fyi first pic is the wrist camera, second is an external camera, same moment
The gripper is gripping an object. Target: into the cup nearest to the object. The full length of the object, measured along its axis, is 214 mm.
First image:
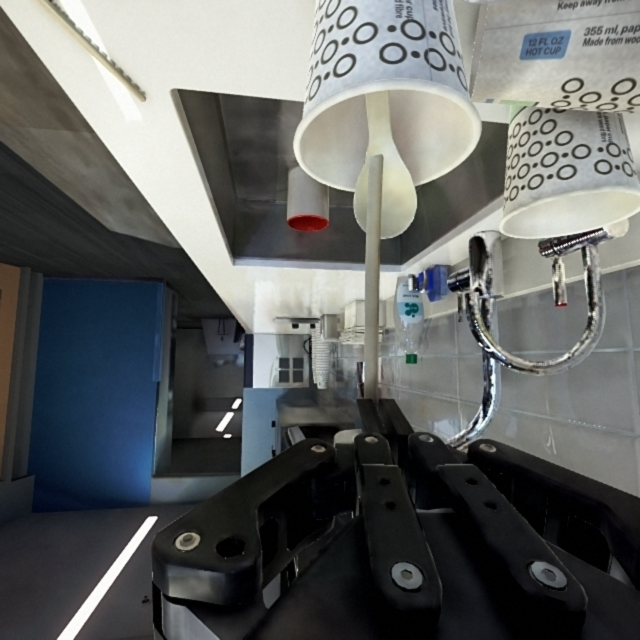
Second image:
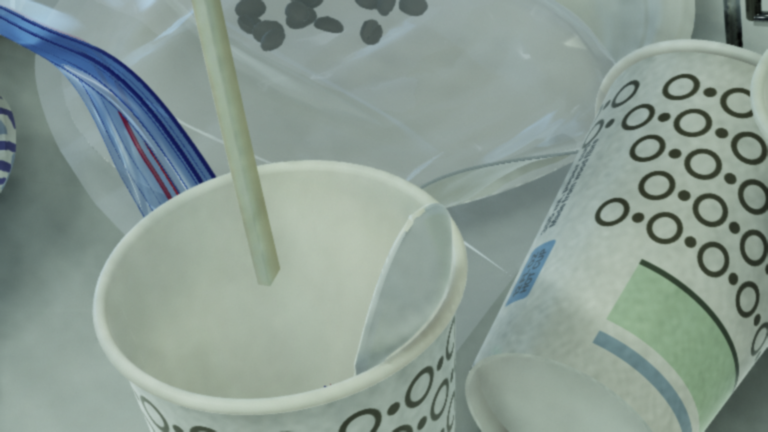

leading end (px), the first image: (376, 156)
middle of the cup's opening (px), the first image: (383, 151)
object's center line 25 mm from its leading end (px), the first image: (376, 205)
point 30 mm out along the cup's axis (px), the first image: (384, 209)
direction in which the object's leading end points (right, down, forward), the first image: [0.02, -1.00, 0.10]
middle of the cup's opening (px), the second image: (277, 275)
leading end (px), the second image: (268, 276)
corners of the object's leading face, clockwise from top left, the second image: (267, 266), (280, 268), (270, 286), (256, 284)
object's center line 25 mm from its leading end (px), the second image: (251, 193)
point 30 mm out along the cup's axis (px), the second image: (257, 174)
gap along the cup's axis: 2.3 mm
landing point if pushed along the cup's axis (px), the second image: (270, 283)
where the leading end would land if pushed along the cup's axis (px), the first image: (376, 152)
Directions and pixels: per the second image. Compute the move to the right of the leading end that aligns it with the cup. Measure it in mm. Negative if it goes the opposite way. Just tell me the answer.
+2.1
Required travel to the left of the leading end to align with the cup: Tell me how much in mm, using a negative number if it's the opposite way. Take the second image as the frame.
-2.1
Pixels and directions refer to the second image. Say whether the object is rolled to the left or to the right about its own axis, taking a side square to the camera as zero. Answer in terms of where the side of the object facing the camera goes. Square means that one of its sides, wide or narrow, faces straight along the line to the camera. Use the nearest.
left
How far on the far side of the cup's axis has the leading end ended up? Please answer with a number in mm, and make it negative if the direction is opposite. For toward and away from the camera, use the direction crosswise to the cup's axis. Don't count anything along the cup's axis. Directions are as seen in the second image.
-2.6
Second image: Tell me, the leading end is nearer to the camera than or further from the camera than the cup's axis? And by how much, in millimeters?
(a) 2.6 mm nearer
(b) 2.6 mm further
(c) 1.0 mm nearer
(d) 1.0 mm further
a
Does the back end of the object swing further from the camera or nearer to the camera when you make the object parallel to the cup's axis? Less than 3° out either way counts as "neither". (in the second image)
neither
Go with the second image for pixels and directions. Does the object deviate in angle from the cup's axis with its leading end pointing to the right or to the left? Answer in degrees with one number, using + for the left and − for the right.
0
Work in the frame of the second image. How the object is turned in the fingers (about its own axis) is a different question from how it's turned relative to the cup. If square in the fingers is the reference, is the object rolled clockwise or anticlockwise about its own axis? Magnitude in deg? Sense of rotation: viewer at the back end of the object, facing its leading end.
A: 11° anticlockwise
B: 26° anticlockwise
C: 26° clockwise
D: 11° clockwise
B
